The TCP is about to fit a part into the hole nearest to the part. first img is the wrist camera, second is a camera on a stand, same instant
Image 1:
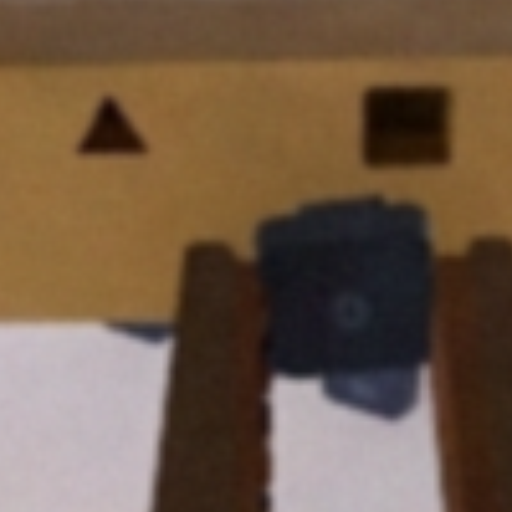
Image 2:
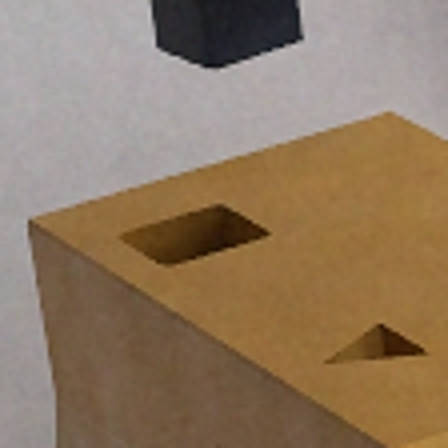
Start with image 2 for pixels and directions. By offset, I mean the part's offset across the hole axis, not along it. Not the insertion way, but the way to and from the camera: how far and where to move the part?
6.1 mm farther from the camera
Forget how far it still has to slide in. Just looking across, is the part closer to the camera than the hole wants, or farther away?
closer
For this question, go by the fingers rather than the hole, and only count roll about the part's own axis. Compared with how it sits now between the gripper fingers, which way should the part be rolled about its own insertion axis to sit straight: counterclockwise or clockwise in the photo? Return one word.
clockwise
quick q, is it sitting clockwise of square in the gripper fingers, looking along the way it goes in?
no
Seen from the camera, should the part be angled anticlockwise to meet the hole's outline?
No
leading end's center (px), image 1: (344, 237)
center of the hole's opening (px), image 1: (407, 127)
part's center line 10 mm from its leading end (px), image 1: (349, 298)
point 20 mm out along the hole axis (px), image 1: (427, 231)
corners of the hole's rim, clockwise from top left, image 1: (363, 88), (454, 86), (451, 165), (362, 167)
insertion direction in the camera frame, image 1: [-0.07, -0.48, 0.87]
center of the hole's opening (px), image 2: (193, 235)
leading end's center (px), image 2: (230, 43)
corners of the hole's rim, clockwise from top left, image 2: (112, 235), (221, 203), (274, 234), (165, 268)
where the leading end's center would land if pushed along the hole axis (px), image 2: (261, 253)
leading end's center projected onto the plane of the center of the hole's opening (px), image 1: (336, 147)
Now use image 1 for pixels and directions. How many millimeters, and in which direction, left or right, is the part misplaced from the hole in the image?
7.8 mm, left
